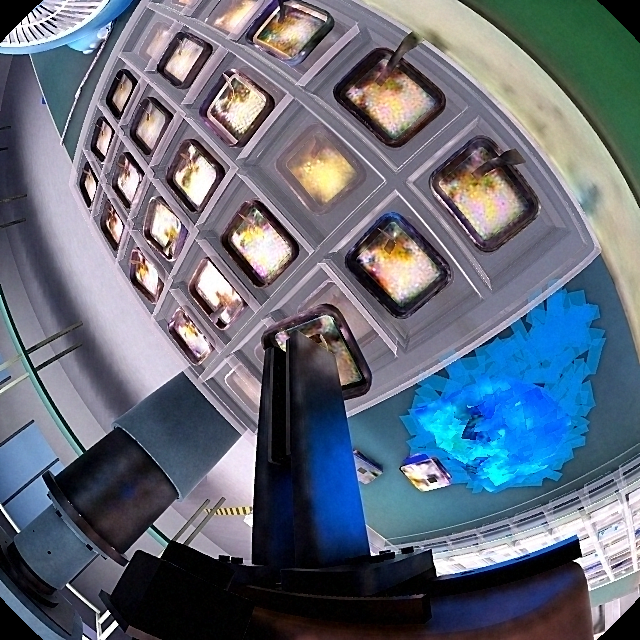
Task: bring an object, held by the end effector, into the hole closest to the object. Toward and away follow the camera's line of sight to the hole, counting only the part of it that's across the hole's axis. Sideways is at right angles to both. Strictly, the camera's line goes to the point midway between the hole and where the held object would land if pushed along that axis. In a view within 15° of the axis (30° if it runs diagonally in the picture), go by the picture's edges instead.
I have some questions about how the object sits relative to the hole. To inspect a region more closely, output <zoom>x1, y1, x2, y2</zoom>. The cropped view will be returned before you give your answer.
<zoom>180, 190, 450, 460</zoom>
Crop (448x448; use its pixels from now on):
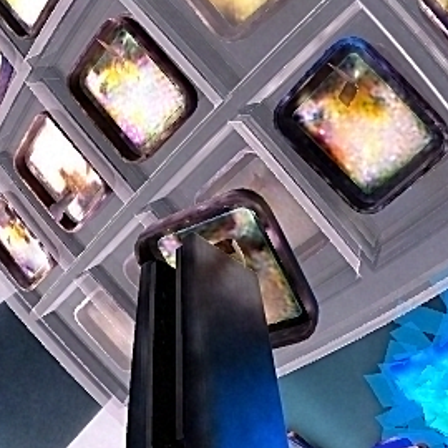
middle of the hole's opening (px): (244, 240)
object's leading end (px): (232, 272)
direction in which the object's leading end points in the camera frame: [0.24, -0.42, 0.87]
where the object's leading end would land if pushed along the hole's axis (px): (265, 232)
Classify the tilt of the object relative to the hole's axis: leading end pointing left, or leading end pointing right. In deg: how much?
8 degrees left
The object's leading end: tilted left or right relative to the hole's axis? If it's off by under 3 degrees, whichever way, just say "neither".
left
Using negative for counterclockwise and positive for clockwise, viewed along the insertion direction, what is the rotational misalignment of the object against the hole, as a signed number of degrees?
+18°
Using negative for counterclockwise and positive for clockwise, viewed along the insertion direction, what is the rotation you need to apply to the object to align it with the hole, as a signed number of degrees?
-18°
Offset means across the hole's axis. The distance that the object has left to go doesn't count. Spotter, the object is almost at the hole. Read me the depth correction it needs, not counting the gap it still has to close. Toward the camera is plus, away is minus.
-8 mm
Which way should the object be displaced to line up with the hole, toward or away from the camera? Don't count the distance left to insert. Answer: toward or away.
away
